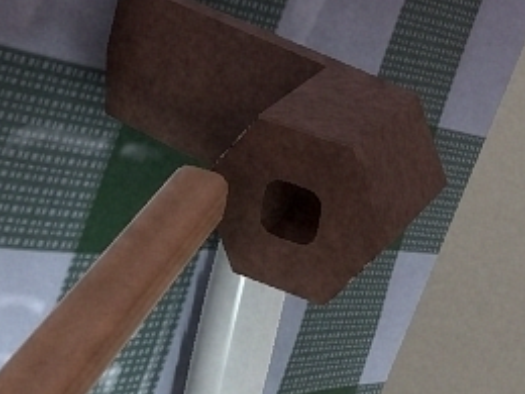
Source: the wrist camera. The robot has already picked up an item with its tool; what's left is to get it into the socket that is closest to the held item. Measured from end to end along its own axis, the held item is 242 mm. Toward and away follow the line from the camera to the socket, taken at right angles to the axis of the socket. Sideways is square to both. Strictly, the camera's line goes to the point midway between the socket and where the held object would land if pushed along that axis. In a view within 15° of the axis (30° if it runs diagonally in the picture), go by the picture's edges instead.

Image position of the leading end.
[202, 190]

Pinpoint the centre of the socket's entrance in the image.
[290, 212]

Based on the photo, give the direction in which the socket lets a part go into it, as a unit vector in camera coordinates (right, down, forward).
[0.52, -0.26, 0.81]

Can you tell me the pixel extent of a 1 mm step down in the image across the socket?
9.3

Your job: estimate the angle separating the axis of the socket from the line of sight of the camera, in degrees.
32

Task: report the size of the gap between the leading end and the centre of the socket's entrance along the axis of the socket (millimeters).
5.6

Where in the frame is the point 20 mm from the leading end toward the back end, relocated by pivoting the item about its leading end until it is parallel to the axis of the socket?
[111, 258]

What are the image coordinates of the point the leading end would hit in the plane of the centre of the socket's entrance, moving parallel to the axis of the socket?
[224, 173]

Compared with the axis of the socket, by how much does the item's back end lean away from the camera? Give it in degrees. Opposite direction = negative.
-5

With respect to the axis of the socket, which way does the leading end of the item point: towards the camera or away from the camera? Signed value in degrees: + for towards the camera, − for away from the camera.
-5

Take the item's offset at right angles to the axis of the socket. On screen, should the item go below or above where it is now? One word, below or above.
below

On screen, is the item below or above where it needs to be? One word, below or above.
above

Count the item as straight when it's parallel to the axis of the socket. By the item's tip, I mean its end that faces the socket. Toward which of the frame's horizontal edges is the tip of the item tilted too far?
Toward the top edge

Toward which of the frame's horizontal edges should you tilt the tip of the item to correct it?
Toward the bottom edge

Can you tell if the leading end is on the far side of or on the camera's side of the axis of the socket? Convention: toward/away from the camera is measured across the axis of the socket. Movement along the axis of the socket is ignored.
Far side

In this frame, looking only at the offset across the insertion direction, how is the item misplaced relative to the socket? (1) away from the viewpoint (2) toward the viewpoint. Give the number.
1
